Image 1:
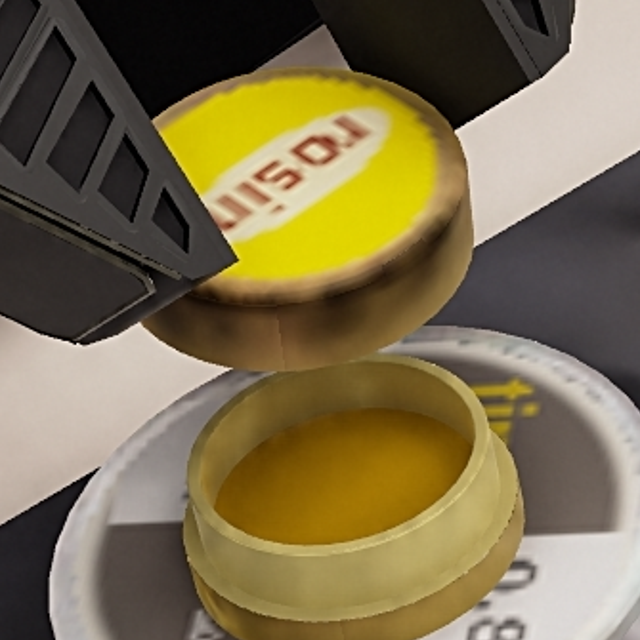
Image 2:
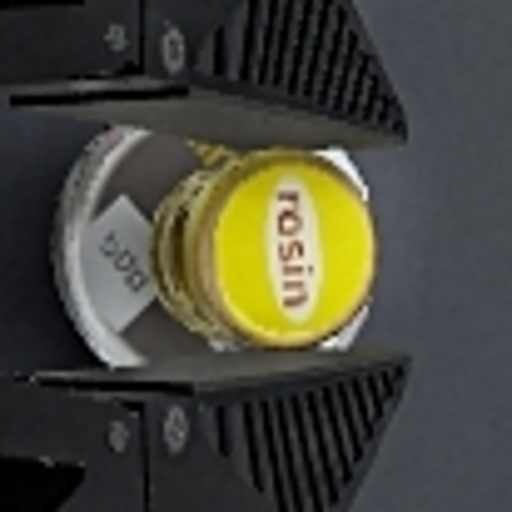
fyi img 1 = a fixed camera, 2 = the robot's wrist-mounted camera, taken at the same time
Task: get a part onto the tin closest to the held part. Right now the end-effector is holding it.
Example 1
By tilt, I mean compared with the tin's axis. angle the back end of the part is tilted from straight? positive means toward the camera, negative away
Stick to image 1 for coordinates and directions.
+5°

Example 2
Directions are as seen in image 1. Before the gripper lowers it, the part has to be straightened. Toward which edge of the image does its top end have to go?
Left

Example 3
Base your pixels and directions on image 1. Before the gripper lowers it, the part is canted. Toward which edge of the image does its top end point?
Right
